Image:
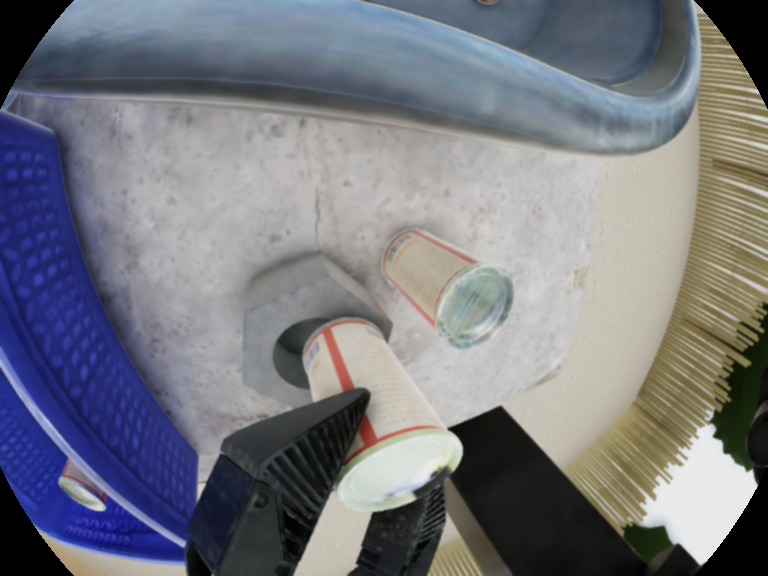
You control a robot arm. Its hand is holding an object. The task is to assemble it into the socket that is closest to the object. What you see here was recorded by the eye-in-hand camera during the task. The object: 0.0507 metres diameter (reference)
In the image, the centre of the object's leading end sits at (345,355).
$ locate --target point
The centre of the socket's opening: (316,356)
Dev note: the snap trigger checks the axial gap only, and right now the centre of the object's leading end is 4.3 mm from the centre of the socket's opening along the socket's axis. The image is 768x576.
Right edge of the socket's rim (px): (358,344)
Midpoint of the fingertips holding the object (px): (396,400)
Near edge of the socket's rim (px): (304,319)
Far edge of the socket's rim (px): (327,387)
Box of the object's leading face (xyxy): [302, 316, 385, 387]
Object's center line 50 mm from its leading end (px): (371,413)
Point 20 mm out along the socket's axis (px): (321,377)
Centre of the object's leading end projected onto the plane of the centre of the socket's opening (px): (343,351)
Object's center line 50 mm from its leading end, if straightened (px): (369,415)
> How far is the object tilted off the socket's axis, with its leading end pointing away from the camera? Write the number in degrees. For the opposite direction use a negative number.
+1
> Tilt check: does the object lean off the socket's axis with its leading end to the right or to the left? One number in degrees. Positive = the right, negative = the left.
-1
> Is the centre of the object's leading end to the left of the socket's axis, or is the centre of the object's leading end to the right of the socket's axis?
Right
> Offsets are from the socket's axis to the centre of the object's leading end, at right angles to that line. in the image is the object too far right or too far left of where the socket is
too far right
